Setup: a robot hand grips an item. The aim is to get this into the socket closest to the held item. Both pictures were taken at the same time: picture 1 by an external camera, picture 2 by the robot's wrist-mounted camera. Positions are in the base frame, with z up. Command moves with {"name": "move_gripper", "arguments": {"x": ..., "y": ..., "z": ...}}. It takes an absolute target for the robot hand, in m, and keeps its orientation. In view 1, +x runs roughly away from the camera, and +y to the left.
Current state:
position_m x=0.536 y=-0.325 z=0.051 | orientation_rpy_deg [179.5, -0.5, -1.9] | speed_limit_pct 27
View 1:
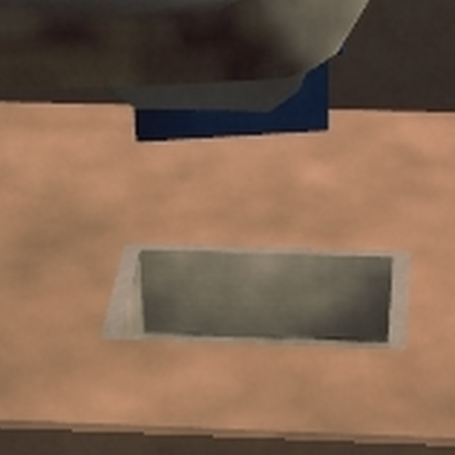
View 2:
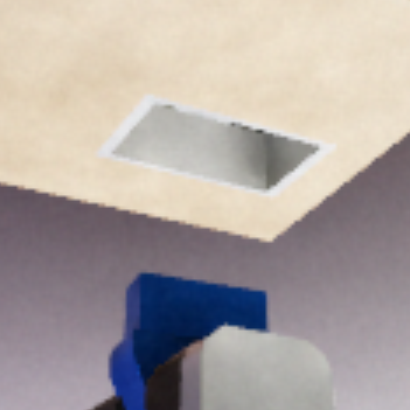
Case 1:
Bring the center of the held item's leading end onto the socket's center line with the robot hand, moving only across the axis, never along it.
{"name": "move_gripper", "arguments": {"x": 0.538, "y": -0.327, "z": 0.051}}
